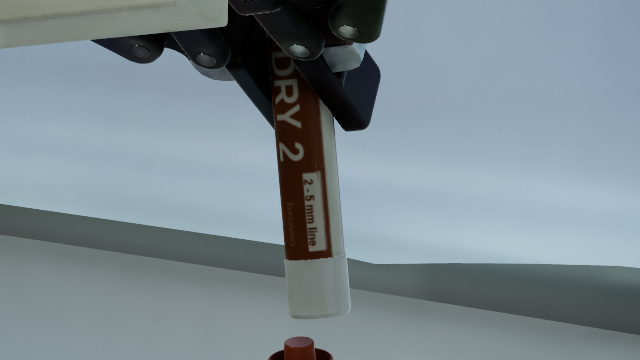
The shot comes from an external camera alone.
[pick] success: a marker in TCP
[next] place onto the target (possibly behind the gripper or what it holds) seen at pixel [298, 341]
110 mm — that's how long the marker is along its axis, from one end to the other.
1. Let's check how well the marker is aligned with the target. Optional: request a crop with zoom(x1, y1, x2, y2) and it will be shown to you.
zoom(250, 210, 400, 360)
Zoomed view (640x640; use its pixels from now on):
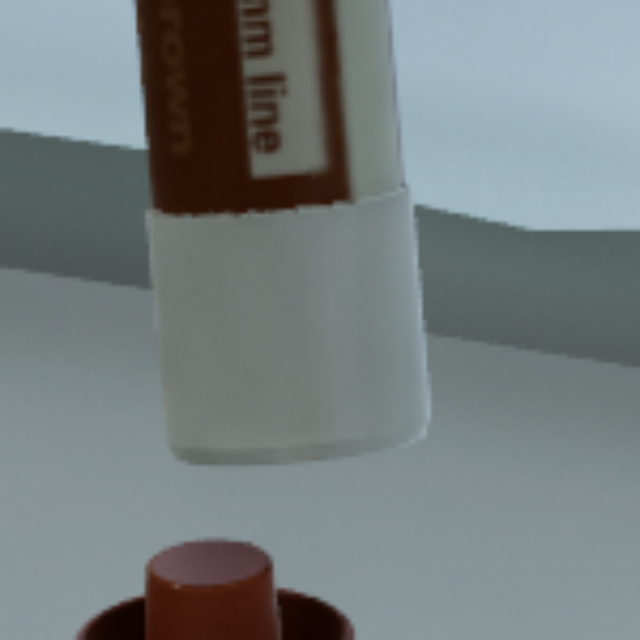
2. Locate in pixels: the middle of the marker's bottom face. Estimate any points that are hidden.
(299, 447)
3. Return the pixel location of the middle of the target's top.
(208, 562)
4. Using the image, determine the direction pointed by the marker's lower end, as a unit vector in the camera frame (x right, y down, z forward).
[0.09, 0.99, 0.07]
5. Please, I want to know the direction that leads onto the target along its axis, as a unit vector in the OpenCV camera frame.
[0.05, 0.95, 0.32]
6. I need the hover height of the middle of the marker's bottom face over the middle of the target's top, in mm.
4.7 mm
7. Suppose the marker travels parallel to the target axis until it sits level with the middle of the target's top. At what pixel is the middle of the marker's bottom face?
(303, 512)
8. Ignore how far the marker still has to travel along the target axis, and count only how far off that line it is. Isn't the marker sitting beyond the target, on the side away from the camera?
Yes
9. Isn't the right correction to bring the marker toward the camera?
Yes
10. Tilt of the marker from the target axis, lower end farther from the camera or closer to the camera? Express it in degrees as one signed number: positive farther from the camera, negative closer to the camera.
-15
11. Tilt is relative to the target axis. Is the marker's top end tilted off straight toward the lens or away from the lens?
Away from the lens, 15 degrees.
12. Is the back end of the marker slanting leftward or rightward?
It slants leftward.
